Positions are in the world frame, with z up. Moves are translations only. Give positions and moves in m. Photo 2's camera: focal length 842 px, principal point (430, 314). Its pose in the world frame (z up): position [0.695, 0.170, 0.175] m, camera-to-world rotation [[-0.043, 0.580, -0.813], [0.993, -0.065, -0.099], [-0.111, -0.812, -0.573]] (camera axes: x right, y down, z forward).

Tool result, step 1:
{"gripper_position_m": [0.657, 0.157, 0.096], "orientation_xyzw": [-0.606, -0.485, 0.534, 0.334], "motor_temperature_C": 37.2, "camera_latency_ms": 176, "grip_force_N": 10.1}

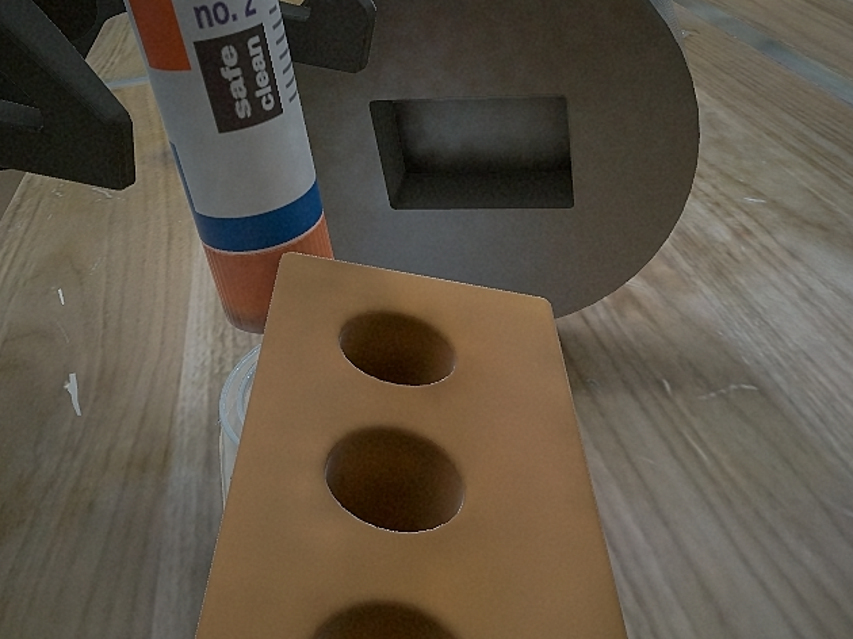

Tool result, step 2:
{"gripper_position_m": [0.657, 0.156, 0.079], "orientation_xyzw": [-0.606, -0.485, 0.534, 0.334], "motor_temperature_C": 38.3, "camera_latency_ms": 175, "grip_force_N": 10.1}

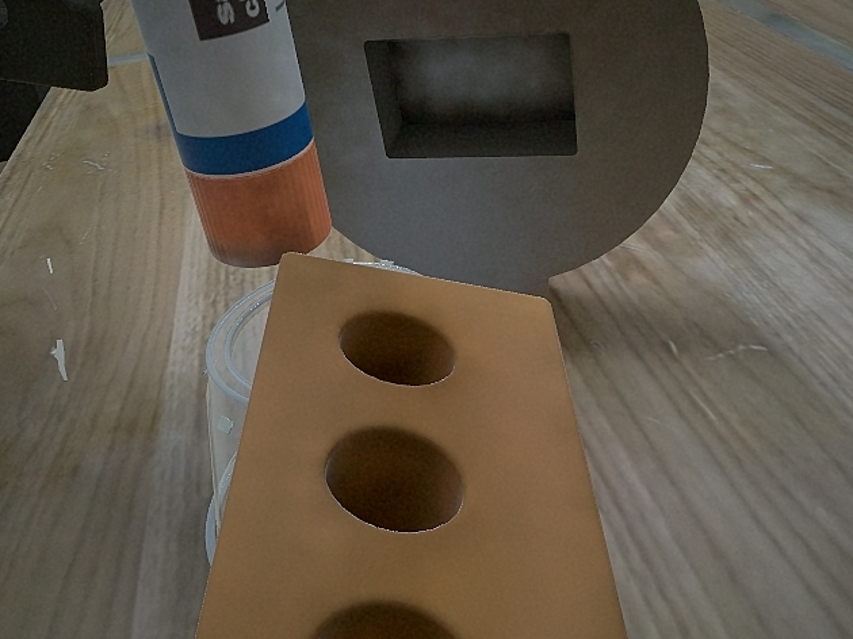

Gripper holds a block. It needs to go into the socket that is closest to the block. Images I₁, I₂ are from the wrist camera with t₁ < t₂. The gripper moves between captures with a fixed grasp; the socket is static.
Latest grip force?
10.1 N
